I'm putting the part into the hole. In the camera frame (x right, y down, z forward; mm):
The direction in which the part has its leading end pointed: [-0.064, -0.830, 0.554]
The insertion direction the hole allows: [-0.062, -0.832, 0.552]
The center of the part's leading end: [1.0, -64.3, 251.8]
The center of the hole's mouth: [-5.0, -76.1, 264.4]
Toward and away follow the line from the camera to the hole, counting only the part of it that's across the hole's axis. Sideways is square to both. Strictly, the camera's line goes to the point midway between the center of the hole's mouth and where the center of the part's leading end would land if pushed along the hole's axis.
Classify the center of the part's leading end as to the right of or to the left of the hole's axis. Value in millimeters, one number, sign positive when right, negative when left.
5

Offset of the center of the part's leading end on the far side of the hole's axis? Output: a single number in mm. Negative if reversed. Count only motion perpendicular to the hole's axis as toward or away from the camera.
-4

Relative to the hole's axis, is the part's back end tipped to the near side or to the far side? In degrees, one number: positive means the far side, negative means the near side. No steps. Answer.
-0.1
